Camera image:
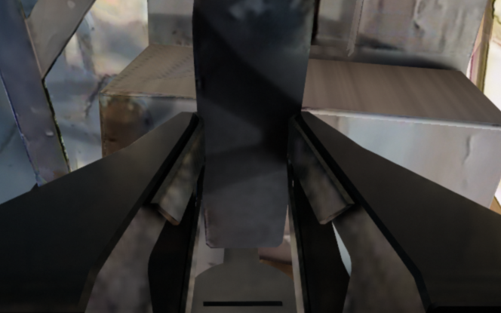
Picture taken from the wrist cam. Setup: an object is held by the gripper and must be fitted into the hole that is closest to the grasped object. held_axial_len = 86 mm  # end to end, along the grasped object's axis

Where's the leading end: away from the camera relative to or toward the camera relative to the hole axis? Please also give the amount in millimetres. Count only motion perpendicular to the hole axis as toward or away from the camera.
Away, 4 mm
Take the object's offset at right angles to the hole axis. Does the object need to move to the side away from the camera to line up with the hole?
No
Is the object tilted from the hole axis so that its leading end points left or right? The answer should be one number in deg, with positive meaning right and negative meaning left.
0
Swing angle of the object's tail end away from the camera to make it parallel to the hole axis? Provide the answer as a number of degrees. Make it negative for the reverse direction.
10
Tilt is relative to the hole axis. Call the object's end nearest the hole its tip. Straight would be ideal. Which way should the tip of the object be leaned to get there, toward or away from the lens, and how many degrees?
Toward the lens, 10°
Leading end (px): (243,246)
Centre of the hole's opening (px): (242,303)
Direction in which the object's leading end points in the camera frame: [-0.06, 0.79, 0.62]
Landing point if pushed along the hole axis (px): (242,294)
